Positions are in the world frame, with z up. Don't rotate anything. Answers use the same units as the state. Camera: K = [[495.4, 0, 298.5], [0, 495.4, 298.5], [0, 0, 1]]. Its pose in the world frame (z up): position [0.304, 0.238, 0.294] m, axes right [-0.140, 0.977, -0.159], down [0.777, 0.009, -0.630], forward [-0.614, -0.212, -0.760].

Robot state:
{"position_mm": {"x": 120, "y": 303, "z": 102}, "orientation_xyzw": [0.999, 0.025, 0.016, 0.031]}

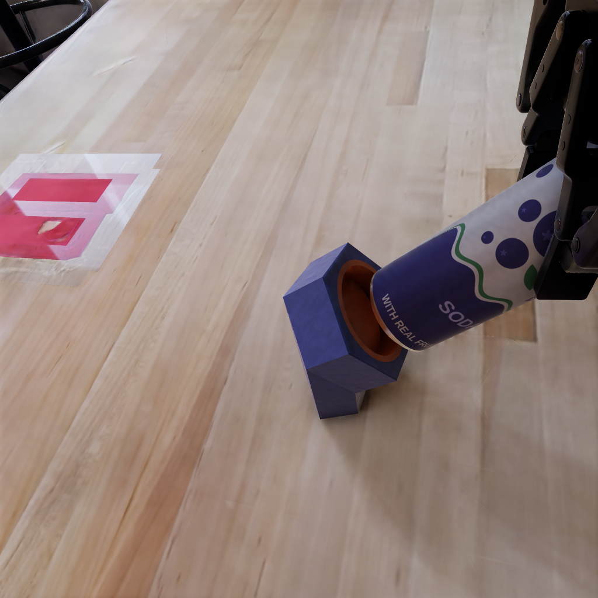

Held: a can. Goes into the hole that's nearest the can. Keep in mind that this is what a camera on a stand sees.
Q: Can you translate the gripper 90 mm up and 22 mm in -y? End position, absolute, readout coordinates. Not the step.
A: {"x": 120, "y": 281, "z": 192}

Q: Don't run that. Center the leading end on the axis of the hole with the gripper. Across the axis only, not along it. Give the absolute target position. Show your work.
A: Now at {"x": 120, "y": 303, "z": 102}
Move by {"x": 4, "y": -8, "z": 11}
x: 120 + 4 = 124
y: 303 - 8 = 295
z: 102 + 11 = 113
Answer: {"x": 124, "y": 295, "z": 113}

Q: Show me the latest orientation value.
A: [0.999, 0.025, 0.016, 0.031]
